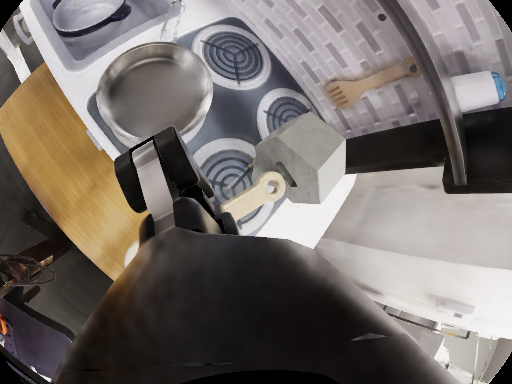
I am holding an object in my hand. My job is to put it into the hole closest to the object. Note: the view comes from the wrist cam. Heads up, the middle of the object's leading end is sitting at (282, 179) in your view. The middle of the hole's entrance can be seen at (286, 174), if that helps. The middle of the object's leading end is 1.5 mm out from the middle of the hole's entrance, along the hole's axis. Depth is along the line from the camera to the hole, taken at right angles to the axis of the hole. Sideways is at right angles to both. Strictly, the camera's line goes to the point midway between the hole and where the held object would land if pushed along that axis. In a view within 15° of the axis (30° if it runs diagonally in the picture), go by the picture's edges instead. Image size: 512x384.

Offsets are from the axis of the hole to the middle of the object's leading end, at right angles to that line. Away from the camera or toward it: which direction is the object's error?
Away from the camera.
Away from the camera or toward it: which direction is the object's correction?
Toward the camera.
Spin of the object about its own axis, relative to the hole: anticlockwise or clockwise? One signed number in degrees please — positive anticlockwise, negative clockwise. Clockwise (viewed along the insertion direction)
-4.3
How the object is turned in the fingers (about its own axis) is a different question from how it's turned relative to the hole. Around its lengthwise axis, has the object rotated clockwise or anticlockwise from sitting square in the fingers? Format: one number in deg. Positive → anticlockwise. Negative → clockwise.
-2.7
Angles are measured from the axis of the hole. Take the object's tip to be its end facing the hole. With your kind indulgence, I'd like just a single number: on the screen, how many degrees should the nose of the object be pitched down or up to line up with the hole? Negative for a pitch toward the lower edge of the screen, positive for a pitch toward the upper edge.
+12.0°
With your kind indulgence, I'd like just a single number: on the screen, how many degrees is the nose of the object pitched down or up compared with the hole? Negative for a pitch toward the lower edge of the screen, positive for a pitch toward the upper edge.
-12.0°
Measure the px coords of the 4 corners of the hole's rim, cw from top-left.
(274, 163), (281, 161), (298, 186), (290, 187)
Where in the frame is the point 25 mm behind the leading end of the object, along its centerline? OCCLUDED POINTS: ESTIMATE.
(260, 192)
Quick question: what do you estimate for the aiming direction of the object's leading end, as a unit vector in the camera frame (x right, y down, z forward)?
[0.81, -0.48, 0.35]
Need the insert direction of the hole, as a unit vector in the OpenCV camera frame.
[0.68, -0.64, 0.36]
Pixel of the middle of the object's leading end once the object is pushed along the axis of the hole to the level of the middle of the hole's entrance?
(283, 178)
